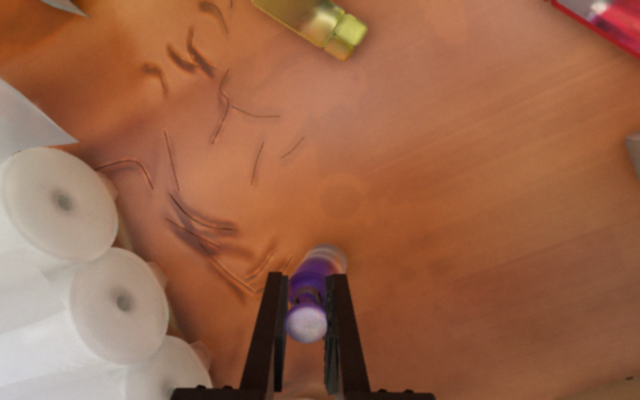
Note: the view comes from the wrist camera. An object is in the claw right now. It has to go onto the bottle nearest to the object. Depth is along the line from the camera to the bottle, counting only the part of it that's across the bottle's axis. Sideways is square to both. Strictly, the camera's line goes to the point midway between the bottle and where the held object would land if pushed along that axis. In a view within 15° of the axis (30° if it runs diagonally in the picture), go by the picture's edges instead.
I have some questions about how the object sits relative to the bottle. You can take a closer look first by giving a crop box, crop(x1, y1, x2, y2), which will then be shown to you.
crop(250, 250, 350, 350)
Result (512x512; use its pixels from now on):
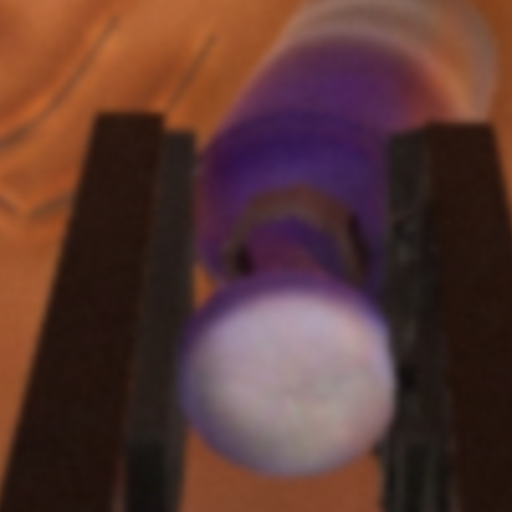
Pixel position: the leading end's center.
(289, 350)
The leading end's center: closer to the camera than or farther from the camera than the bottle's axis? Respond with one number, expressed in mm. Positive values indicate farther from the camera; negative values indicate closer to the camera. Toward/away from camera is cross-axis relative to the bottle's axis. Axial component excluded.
-4.1
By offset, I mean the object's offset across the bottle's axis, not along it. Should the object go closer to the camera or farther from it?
Farther
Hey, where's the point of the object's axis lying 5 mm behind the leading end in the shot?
(288, 382)
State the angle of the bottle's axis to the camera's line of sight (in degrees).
31.4
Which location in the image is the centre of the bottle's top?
(290, 268)
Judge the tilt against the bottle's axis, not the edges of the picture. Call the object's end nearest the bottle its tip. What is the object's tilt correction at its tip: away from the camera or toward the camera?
The tip needs 5.8° toward the camera.
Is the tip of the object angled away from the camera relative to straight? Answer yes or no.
yes
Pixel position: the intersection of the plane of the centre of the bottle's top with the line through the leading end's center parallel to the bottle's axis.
(334, 245)
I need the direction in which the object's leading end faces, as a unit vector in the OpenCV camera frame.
[-0.02, -0.25, 0.97]
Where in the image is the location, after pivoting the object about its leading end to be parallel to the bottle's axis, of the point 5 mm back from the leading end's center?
(275, 382)
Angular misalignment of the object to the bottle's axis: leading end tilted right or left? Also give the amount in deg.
11.1° left
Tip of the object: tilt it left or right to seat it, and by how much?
Right by 11.1°
